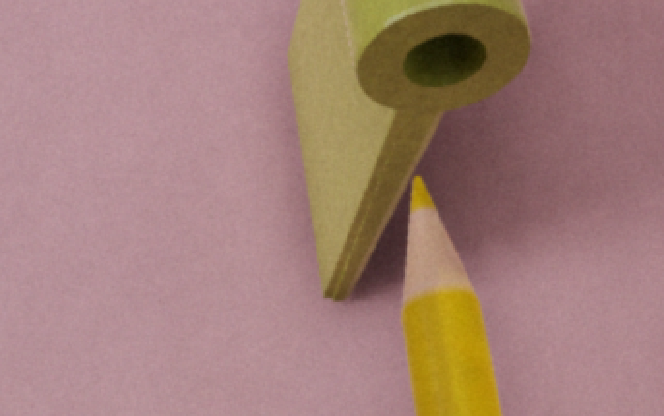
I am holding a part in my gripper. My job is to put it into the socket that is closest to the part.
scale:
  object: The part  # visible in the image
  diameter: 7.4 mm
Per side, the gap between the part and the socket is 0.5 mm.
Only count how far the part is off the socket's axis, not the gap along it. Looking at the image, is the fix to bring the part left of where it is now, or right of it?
The fix is to bring it right.
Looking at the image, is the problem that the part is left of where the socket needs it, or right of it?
It's left of it.
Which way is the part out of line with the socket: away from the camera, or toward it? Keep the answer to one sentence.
It is out of line away from the camera.
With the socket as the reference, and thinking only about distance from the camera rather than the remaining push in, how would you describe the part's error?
Further from the camera than the target
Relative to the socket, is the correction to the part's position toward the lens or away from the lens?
Toward the lens
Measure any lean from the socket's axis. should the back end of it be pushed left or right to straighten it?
right
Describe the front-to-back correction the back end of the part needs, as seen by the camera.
Leaning toward the camera
